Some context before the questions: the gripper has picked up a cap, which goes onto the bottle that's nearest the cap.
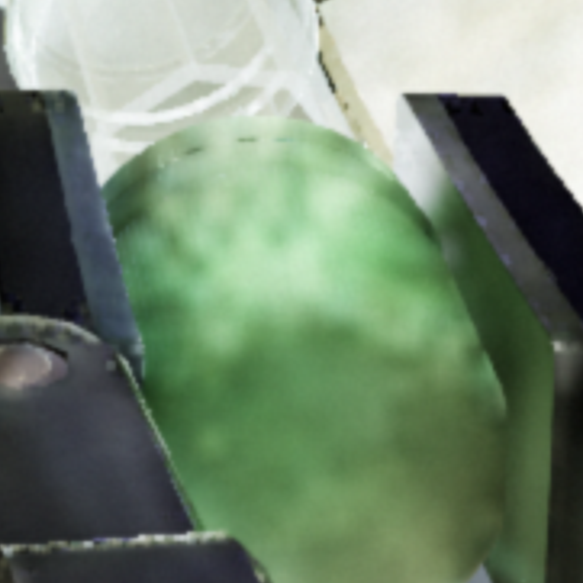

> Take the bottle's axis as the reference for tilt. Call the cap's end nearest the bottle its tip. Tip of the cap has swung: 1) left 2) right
2

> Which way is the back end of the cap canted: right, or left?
It's canted left.

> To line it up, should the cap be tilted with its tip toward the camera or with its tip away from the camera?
Tilt it 6° with its tip toward the camera.
